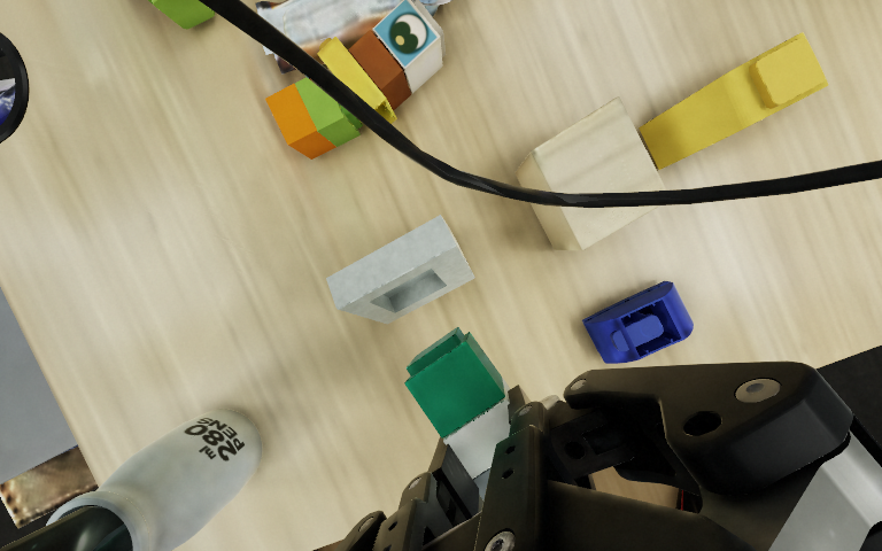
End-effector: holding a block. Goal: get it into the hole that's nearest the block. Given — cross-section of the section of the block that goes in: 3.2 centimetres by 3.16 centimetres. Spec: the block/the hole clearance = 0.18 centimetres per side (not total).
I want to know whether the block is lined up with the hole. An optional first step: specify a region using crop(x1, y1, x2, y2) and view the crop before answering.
crop(220, 180, 580, 540)
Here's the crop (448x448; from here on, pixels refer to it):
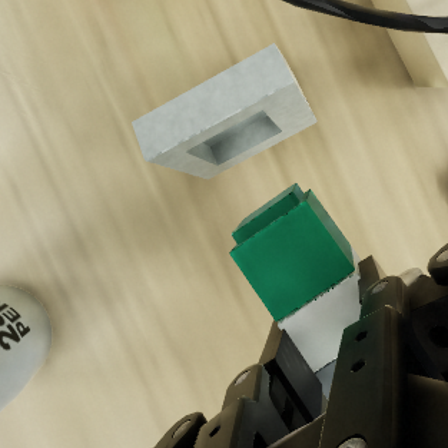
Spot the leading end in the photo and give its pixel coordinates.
(265, 206)
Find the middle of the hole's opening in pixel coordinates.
(237, 140)
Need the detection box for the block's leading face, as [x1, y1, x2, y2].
[228, 181, 297, 236]
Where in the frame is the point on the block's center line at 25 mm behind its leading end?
(304, 263)
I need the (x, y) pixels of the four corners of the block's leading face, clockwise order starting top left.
(243, 218), (297, 181), (291, 192), (228, 236)
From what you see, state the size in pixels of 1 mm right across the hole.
2.3
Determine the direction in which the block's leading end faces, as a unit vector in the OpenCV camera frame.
[-0.58, -0.81, 0.09]
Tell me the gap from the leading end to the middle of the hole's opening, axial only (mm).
33.1
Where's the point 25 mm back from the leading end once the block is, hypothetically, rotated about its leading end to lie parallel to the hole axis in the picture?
(294, 272)
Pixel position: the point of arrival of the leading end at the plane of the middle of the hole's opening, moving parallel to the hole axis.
(232, 130)
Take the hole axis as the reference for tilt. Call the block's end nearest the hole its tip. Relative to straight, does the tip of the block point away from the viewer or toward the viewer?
toward
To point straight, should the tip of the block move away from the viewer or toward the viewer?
away
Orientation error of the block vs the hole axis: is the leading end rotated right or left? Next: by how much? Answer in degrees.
11° left
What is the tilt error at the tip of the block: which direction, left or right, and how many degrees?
Left, 11°
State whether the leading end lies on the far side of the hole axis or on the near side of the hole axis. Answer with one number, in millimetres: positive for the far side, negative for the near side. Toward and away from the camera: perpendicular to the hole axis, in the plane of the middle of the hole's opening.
-14.0
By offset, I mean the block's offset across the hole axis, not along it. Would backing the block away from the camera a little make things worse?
No
